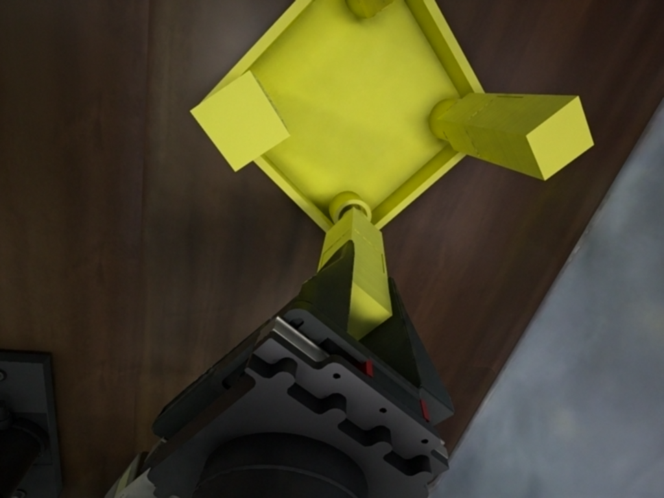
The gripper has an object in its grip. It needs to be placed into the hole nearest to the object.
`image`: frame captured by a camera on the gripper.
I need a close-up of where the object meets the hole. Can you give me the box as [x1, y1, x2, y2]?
[320, 170, 420, 270]
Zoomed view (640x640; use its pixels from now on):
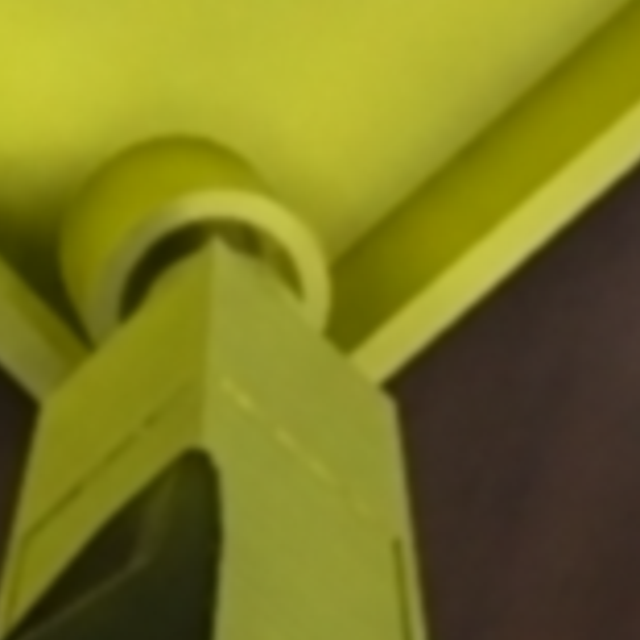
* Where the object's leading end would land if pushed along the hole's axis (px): [213, 313]
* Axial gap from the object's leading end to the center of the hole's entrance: 3.7 mm
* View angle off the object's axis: 22 deg
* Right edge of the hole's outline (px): [304, 302]
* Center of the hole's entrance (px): [211, 307]

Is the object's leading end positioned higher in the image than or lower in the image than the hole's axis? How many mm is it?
0.7 mm lower

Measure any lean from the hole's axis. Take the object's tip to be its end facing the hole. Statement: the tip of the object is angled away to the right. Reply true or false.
true

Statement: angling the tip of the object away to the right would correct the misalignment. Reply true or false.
false
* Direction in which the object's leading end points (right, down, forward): [0.08, -0.45, 0.89]
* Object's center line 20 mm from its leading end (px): [216, 385]
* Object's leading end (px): [219, 322]
